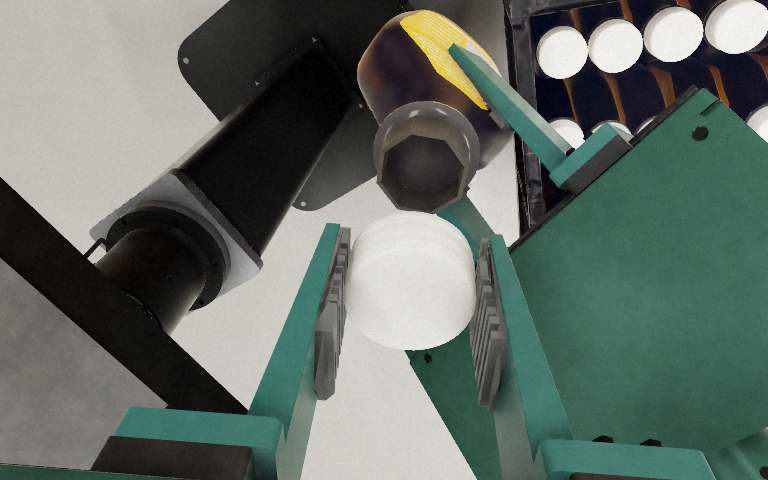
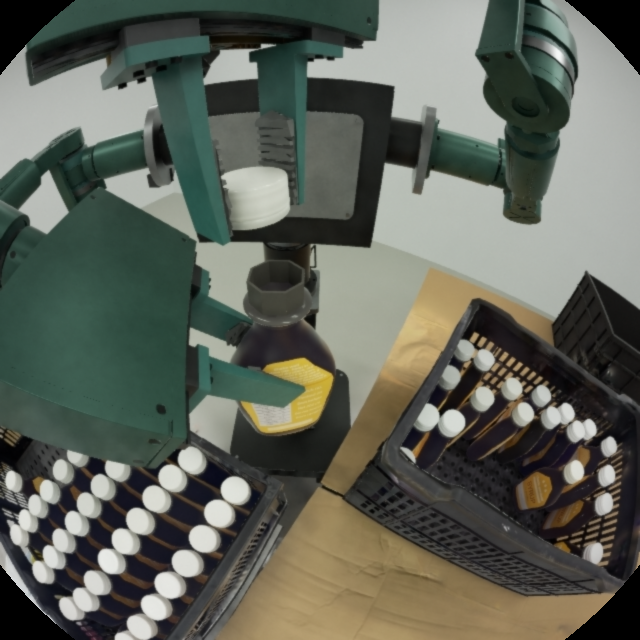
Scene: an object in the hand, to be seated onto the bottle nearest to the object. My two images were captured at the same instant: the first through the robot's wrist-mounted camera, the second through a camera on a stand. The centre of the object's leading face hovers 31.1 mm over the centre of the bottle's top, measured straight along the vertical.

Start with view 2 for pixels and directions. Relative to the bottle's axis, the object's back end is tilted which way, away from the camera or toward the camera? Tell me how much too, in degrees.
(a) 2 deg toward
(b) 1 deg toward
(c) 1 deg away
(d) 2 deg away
a

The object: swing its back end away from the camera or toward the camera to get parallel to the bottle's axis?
away

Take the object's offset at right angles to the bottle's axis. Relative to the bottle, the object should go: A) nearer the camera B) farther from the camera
A

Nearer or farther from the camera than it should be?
farther
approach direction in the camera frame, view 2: [-0.05, 0.71, 0.70]
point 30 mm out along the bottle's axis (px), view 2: (273, 221)
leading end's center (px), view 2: (252, 212)

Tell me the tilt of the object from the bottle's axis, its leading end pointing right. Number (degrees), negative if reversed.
3

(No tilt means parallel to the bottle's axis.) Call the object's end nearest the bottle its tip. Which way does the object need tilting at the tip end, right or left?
Left

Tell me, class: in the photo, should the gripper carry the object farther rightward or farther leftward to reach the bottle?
It should carry it farther rightward.
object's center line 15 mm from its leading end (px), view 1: (409, 294)
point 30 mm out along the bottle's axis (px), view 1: (412, 219)
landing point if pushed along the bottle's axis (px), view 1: (419, 213)
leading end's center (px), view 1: (411, 263)
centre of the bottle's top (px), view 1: (421, 175)
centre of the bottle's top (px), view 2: (276, 274)
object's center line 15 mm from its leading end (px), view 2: (248, 184)
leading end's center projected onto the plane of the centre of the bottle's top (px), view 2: (256, 265)
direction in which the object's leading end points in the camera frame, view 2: [0.00, 0.68, 0.73]
